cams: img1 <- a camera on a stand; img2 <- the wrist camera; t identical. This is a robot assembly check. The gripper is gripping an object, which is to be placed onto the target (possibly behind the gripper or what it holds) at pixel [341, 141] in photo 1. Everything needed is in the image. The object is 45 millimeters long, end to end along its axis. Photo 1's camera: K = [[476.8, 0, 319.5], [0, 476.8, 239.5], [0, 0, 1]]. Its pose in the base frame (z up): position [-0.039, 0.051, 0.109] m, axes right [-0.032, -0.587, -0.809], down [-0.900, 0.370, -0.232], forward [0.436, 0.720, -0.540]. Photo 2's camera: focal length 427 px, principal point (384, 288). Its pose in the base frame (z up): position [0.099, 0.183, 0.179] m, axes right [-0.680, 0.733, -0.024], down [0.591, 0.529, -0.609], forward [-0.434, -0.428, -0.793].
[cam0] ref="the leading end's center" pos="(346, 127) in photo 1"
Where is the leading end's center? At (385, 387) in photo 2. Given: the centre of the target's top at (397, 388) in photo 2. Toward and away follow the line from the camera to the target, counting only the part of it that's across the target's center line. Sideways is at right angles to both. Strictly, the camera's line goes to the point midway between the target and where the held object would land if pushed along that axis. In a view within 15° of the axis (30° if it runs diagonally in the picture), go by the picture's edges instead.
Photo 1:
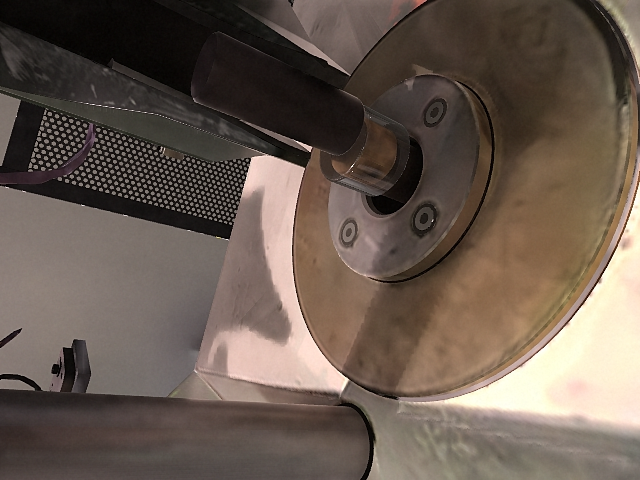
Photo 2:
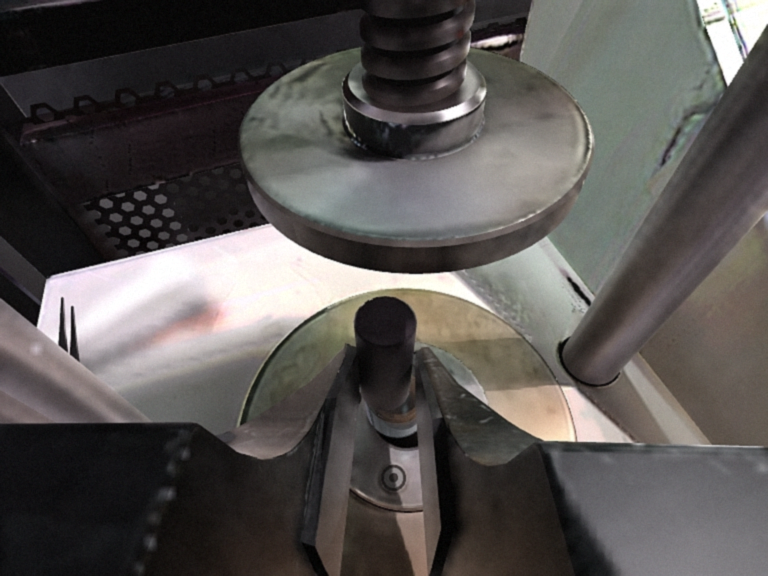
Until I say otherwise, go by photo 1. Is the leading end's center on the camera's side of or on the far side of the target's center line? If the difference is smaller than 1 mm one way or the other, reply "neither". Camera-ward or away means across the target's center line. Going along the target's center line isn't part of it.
neither

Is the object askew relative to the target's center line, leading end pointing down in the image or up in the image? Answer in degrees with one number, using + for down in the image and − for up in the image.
-1

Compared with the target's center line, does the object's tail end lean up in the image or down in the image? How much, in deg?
down, 1°
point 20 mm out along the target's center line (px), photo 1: (284, 116)
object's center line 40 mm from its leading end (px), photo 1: (221, 73)
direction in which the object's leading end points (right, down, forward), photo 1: [0.82, 0.21, 0.53]
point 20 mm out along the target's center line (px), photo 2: (397, 362)
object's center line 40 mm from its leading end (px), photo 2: (385, 329)
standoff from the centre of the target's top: 0.6 mm
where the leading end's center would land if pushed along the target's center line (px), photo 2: (385, 388)
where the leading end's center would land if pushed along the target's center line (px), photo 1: (347, 127)

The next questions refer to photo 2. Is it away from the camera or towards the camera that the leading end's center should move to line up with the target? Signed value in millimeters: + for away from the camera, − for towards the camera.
-0.2
